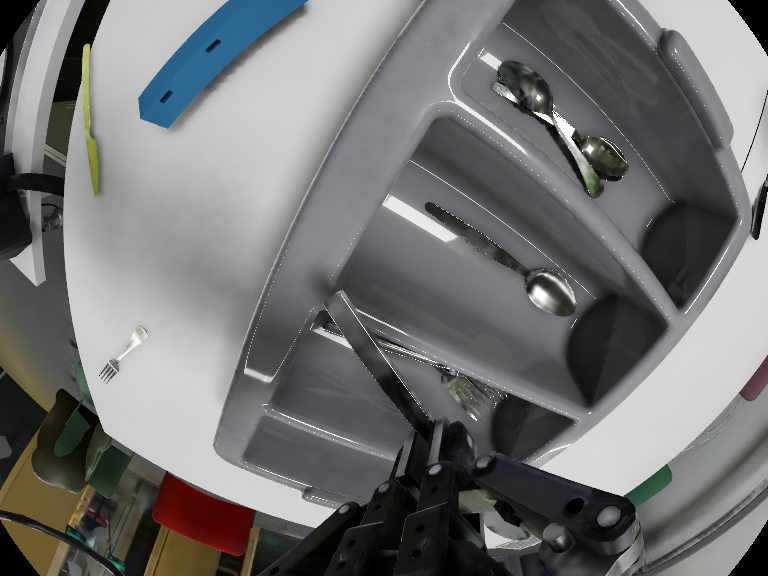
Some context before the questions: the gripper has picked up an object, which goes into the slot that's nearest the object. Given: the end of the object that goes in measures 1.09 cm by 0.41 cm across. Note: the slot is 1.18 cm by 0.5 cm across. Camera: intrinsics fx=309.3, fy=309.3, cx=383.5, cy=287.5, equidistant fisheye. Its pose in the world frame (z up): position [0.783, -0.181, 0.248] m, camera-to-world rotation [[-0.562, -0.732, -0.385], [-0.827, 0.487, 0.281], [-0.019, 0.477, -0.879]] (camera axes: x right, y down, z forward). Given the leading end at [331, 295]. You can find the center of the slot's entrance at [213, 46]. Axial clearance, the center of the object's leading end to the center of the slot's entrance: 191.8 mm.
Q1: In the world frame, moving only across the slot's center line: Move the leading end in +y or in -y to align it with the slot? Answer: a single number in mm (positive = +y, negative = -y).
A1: 1
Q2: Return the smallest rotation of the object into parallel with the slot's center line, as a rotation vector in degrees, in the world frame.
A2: [-1, 12, -1]
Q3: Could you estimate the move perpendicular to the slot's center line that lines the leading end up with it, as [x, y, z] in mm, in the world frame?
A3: [-0.1, 0.6, -0.2]
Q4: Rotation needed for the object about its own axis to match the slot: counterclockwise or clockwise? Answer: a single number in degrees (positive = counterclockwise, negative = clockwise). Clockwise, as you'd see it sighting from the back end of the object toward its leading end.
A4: 1
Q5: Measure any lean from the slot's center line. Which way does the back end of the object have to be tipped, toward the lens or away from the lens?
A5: Toward the lens
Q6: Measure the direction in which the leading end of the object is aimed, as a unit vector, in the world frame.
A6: [0.96, 0.03, -0.27]
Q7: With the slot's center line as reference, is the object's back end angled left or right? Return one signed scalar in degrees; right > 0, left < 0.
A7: 7
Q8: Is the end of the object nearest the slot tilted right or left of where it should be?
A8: left
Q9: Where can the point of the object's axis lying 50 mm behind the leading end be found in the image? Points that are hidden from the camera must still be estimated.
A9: [398, 387]
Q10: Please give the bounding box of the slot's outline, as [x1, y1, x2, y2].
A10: [204, 38, 221, 53]
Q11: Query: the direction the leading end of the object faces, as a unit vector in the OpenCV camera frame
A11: [-0.56, -0.82, -0.12]
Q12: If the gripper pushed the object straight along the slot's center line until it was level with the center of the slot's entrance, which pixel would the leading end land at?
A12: [213, 45]
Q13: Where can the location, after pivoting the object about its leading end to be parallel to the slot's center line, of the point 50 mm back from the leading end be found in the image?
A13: [390, 400]
